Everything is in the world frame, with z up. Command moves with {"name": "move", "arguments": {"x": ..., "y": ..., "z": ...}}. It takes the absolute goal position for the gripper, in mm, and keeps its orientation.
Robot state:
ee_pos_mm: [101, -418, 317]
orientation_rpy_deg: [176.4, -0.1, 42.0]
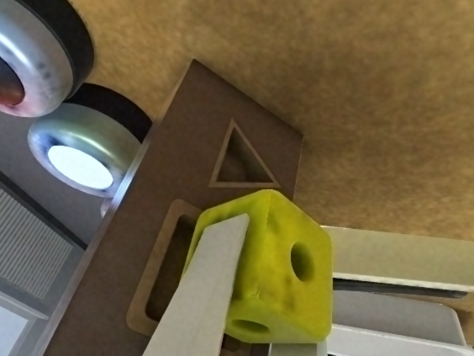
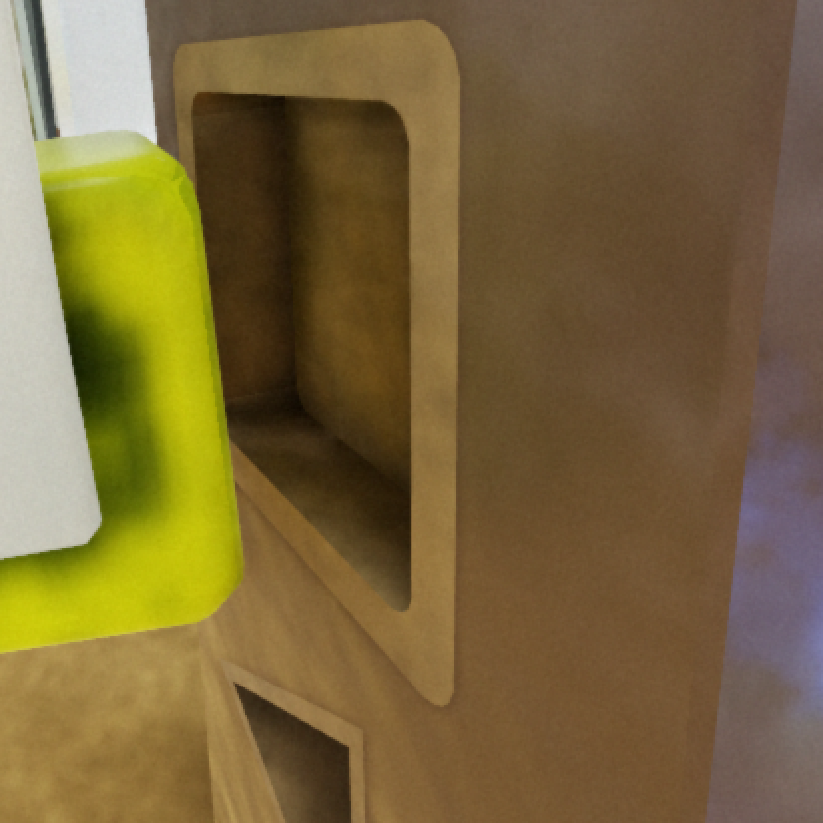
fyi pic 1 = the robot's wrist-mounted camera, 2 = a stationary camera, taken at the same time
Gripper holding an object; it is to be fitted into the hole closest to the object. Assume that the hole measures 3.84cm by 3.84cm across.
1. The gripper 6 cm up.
{"name": "move", "arguments": {"x": 101, "y": -418, "z": 377}}
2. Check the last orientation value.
[176.4, -0.1, 42.0]
